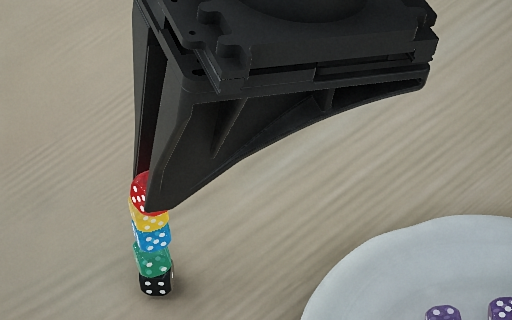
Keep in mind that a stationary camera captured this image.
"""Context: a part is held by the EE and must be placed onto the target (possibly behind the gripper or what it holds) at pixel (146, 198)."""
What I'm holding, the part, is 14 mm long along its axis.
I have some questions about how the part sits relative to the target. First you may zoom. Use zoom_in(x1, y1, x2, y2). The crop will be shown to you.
zoom_in(120, 150, 220, 250)
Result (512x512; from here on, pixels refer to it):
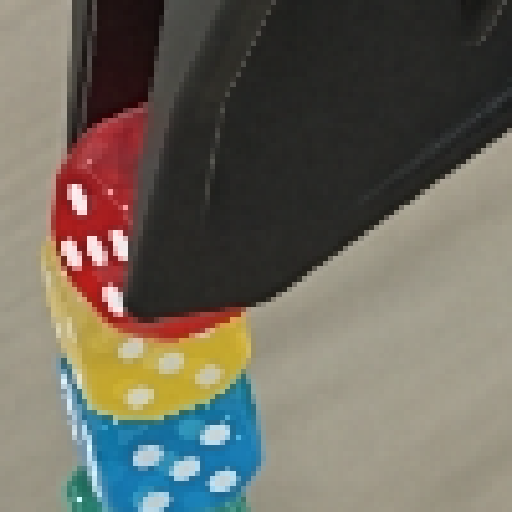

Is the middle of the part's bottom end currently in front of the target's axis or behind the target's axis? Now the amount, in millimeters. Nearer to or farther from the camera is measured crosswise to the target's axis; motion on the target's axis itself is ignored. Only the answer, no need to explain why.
6.3 mm in front

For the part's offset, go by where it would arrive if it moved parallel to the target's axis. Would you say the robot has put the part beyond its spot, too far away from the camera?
No

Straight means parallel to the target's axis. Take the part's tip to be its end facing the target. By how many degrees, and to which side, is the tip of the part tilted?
12° to the left

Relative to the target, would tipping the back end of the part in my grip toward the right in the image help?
No

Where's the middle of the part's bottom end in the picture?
(160, 283)

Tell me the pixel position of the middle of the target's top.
(135, 246)

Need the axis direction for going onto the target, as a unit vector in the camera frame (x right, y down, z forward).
[0.04, 0.69, 0.72]

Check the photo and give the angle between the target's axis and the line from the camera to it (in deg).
43

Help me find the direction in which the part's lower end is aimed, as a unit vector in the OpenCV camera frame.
[-0.15, 0.75, 0.65]

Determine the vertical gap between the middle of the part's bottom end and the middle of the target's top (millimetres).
2.0

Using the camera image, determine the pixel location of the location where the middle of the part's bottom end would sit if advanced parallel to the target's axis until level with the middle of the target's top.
(163, 300)

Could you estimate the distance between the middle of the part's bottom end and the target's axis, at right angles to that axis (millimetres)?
6.5
